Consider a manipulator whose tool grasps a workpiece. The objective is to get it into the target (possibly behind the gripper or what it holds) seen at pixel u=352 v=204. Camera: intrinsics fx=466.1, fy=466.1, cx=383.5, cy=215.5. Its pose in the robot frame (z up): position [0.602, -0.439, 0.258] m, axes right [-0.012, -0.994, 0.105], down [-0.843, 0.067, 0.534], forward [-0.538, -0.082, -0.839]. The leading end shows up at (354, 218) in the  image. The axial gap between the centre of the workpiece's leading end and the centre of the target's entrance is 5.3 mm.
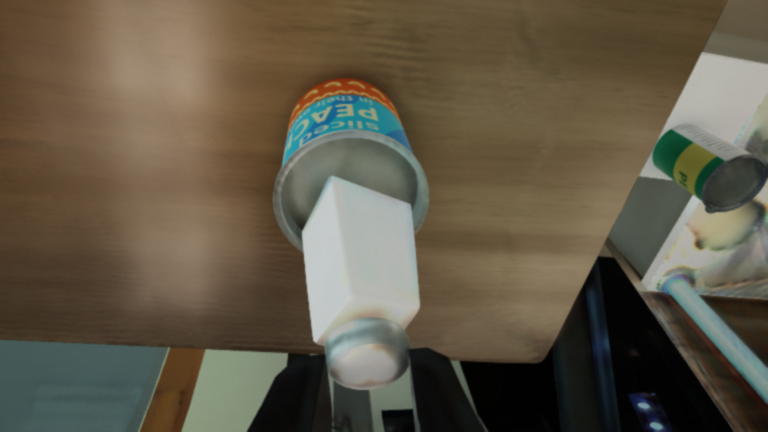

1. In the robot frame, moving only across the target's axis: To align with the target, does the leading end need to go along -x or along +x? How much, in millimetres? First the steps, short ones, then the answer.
Move right ≈ -0.3 mm, along [0.03, -1.00, 0.00]
Move to the far side ≈ -3.8 mm, along [-1.00, -0.03, 0.00]
x: -0.3 × 0.03 + -3.8 × -1.0 = 3.8 mm
Answer: 3.8 mm +x

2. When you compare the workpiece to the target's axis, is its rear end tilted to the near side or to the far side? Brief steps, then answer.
Leading end at (354, 218)
50 mm back along its center line: (365, 310)
If it were straight, that would be at (362, 298)
The difference has a component of 13.4 px to the far side
At about 2.19 px/mm, that's 13.4 / 2.19 = 6.1 mm
Its rear end leans asin(6.1 / 50) = 7° that way, so its leading end points to the near side
Answer: Far side

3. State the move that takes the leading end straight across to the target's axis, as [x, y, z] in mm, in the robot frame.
[3.8, 0.5, 0.0]

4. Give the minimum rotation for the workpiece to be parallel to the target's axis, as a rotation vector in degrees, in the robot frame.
[-1, 7, 0]

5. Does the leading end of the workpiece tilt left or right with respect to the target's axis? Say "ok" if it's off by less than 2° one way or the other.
ok

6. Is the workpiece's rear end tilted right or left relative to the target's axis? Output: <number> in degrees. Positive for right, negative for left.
+1

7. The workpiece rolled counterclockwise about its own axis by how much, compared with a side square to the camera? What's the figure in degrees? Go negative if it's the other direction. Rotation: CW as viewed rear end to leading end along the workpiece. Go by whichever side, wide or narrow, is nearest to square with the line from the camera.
-32

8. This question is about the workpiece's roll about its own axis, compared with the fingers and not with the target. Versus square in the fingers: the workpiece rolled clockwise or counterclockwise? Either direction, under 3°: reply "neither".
Clockwise

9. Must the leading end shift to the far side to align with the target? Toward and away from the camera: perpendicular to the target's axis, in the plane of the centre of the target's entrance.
No

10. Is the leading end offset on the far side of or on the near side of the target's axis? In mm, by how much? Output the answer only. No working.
3.8 mm to the far side

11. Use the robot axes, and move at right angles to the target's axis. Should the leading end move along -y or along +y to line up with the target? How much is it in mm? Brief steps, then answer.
Move right ≈ -0.3 mm, along [0.03, -1.00, 0.00]
Move to the far side ≈ -3.8 mm, along [-1.00, -0.03, 0.00]
y: -0.3 × -1.0 + -3.8 × -0.03 = 0.4 mm
Answer: 0.4 mm +y

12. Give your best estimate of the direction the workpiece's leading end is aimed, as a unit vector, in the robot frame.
[0.12, 0.02, -0.99]

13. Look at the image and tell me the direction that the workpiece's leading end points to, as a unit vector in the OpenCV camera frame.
[-0.12, -0.63, 0.77]

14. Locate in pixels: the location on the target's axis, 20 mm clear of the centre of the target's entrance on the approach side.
(355, 230)

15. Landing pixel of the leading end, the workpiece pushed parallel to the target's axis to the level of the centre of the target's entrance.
(354, 211)
